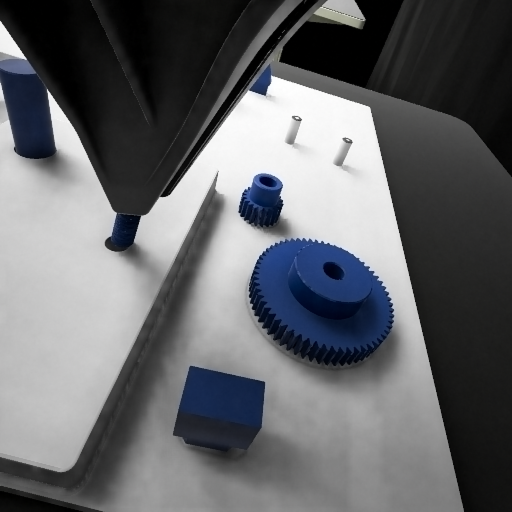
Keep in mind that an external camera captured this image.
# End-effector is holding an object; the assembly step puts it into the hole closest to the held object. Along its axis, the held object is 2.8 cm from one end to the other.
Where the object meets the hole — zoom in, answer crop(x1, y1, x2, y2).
crop(70, 190, 170, 290)
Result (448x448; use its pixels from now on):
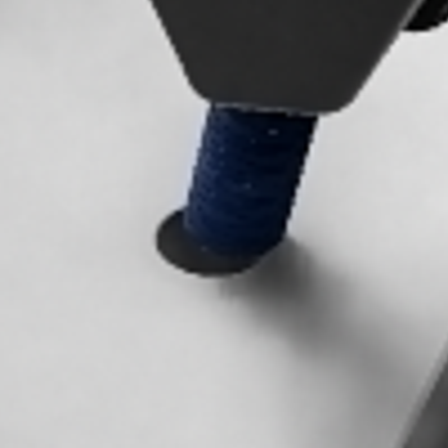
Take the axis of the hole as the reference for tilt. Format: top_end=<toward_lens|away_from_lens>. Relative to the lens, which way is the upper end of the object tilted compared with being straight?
top_end=toward_lens
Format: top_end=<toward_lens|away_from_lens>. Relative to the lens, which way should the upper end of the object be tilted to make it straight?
top_end=away_from_lens
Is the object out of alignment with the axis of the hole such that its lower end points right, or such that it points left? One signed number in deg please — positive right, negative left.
-10
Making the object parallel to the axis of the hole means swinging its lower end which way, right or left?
Right
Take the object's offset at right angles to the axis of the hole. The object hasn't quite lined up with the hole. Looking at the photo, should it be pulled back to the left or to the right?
It should be pulled back to the left.
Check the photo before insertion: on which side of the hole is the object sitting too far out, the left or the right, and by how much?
The right, 1.7 mm
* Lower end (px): [234, 223]
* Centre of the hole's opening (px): [214, 237]
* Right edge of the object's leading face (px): [285, 229]
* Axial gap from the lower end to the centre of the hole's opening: 1.9 mm
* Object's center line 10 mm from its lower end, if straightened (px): [233, 132]
